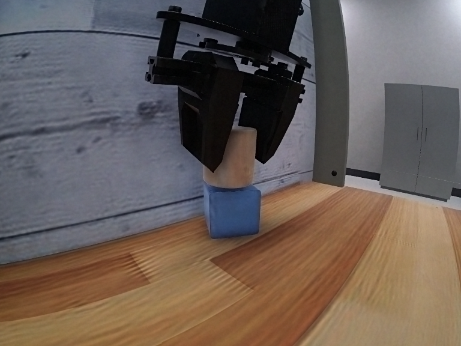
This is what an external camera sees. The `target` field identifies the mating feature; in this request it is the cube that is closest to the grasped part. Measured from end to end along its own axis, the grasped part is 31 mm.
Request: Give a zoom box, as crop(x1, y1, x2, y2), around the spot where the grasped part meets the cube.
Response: crop(160, 120, 280, 240)
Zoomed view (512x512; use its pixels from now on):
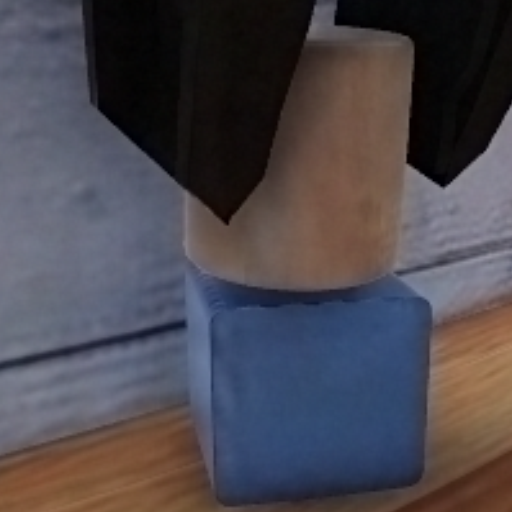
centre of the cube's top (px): x=299, y=274
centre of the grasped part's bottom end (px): x=291, y=256
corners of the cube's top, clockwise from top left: x=186, y=255, x=367, y=246, x=431, y=295, x=211, y=309
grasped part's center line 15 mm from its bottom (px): x=296, y=148
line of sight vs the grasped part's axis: 72°
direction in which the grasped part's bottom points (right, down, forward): [-0.05, 0.96, 0.28]
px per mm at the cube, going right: 7.0
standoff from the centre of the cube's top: 4 mm
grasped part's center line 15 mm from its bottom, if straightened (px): x=291, y=147
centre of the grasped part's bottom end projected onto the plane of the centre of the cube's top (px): x=291, y=286

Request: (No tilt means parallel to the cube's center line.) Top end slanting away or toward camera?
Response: toward

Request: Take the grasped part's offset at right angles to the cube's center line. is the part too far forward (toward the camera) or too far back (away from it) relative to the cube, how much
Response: too far forward, 7 mm

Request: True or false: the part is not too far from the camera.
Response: True

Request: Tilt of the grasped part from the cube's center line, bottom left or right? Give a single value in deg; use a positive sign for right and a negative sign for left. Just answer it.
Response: -2
